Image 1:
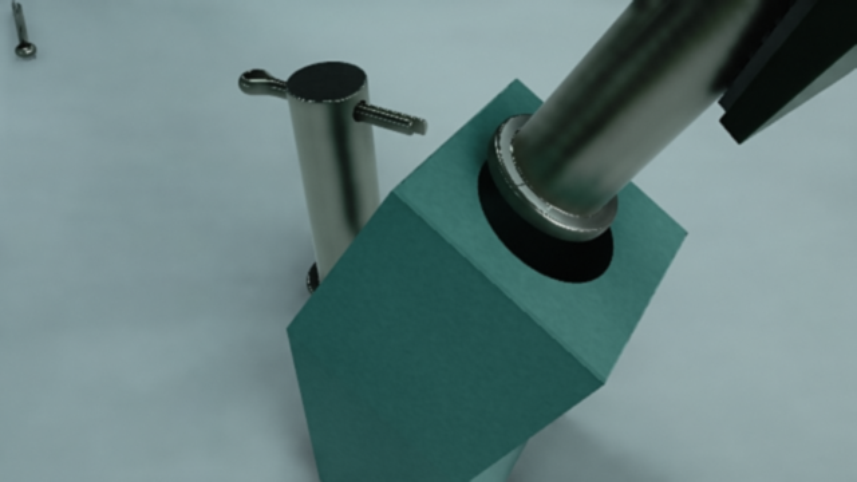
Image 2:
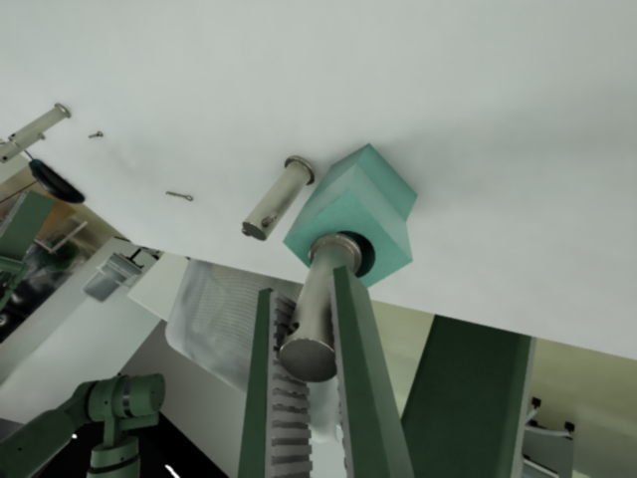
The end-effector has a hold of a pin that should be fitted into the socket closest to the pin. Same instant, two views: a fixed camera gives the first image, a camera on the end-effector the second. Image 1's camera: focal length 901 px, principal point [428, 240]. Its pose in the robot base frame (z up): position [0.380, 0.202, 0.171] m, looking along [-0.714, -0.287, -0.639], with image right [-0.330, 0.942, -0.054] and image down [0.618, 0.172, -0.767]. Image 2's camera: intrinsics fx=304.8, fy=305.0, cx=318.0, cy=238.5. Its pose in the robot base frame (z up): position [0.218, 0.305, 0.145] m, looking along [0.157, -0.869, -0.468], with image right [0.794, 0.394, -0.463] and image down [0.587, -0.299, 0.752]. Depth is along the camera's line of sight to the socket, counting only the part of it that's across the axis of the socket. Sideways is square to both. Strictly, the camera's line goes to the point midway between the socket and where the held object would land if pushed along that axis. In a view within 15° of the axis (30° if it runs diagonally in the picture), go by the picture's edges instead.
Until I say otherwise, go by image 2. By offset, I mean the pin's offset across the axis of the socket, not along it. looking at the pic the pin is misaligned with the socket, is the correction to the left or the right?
to the right

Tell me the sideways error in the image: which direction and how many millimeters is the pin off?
Left, 5.7 mm

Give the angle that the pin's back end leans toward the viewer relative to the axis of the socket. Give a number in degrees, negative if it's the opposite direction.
1

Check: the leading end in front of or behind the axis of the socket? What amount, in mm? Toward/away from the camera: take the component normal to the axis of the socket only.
0.1 mm in front

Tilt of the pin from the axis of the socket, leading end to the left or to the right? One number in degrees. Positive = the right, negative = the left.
0
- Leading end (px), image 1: [548, 181]
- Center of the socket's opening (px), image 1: [547, 213]
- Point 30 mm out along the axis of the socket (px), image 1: [659, 101]
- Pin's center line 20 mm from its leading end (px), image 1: [619, 108]
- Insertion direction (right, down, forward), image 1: [-0.47, 0.55, 0.69]
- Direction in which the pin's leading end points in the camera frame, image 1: [-0.48, 0.55, 0.68]
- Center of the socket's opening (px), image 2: [346, 256]
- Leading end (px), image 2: [335, 255]
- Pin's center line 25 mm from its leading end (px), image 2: [328, 285]
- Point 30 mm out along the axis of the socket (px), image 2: [340, 293]
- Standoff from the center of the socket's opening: 1.9 mm
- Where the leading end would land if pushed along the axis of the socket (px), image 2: [335, 253]
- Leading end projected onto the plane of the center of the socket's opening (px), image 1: [542, 188]

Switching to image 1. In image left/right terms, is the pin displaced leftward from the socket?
Yes

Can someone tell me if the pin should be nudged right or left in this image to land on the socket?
It should be nudged right.
